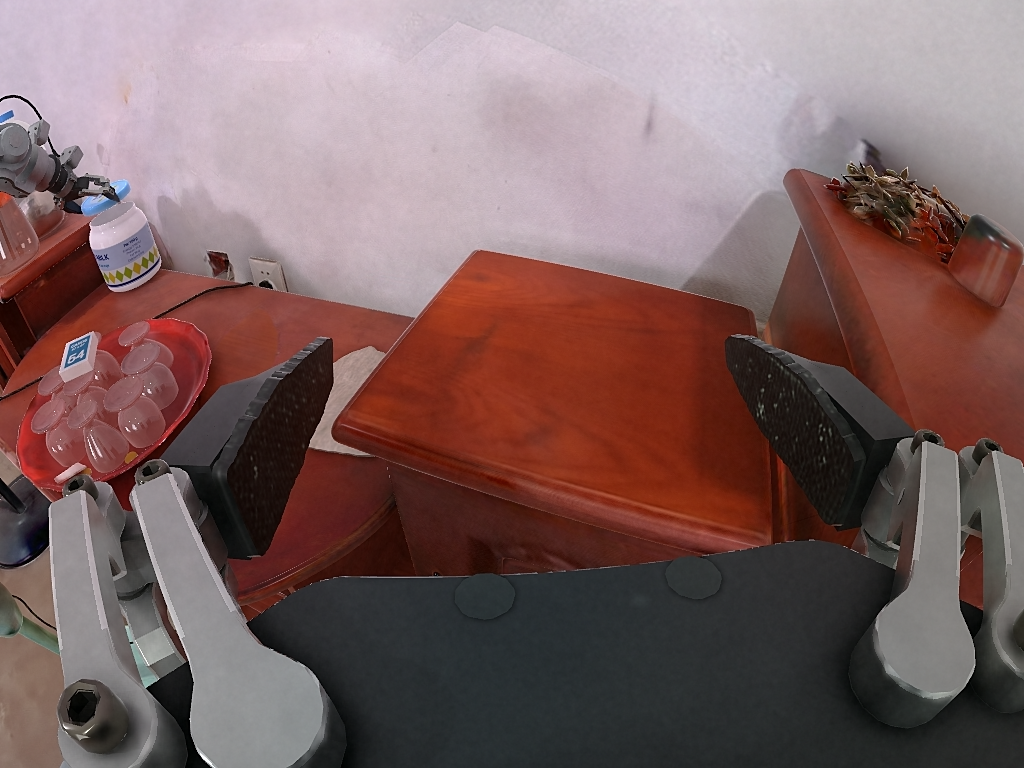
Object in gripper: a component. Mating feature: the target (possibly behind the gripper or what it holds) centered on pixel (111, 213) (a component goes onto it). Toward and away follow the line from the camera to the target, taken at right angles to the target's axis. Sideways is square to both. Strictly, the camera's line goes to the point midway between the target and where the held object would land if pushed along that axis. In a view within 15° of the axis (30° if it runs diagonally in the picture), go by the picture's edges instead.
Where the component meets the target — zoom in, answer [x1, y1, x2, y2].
[50, 170, 150, 270]
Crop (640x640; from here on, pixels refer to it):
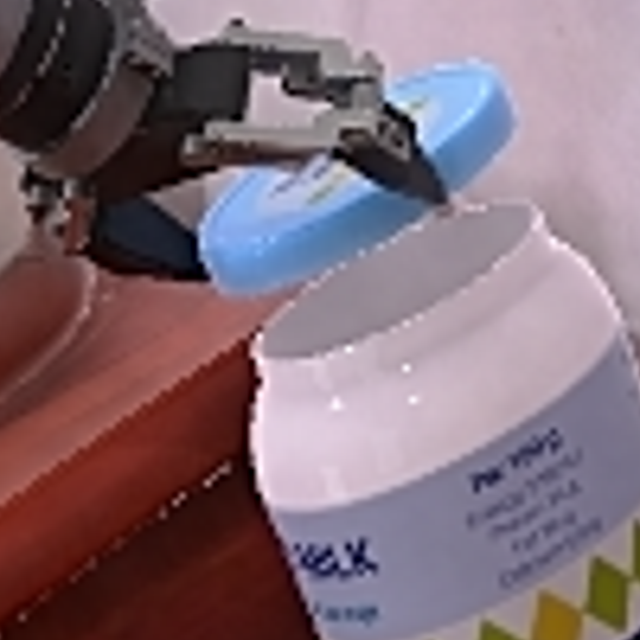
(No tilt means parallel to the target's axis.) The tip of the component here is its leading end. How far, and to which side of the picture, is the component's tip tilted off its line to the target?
3° to the right
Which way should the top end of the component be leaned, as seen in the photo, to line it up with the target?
Right
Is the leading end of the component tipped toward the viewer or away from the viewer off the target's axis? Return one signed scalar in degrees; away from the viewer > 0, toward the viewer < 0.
+3
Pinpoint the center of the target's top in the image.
(395, 280)
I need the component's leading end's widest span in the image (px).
350
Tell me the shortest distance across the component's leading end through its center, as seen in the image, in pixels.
94
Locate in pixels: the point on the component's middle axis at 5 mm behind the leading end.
(358, 183)
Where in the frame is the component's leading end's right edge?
(517, 111)
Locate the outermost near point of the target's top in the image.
(410, 320)
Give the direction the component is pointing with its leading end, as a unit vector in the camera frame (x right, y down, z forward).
[-0.01, 0.66, 0.75]
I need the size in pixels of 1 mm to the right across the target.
2.9
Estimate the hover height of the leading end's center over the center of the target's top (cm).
3.18
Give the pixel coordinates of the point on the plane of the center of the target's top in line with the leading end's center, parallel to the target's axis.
(393, 280)
